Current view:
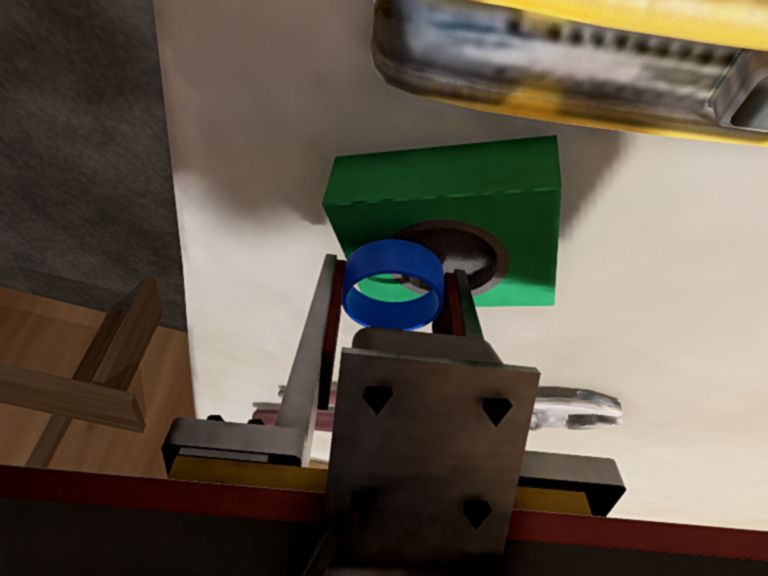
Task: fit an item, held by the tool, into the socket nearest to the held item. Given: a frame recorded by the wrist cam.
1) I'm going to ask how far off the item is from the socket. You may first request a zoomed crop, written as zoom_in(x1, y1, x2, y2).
zoom_in(200, 150, 510, 460)
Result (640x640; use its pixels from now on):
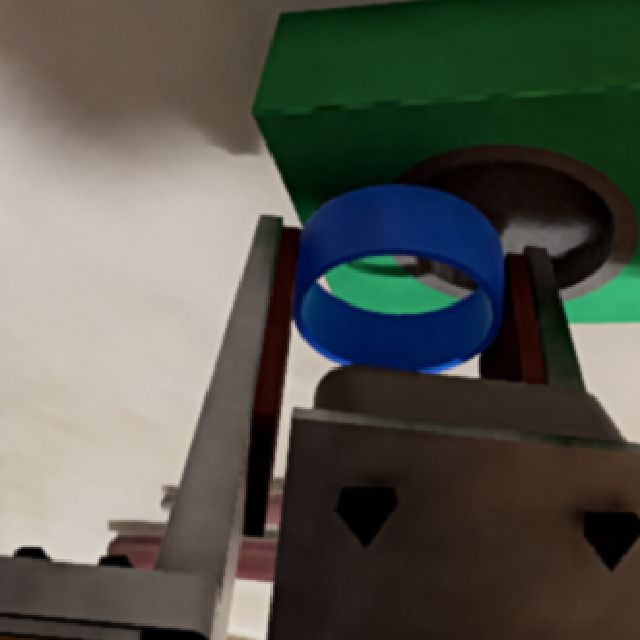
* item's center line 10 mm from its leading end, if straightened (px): (390, 308)
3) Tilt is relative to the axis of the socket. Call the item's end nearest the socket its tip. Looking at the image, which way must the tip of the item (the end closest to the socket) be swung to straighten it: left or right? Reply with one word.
right
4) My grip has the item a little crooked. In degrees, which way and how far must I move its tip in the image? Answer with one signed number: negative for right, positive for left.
-5.7°
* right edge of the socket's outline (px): (614, 246)
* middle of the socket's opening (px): (505, 233)
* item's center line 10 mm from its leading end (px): (397, 306)
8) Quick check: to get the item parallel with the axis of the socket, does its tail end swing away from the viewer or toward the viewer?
away
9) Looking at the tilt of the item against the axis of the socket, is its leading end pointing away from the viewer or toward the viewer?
away
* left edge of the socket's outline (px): (398, 221)
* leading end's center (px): (398, 256)
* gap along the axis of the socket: 8.2 mm
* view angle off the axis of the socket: 51.2°
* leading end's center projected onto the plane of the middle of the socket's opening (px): (405, 217)
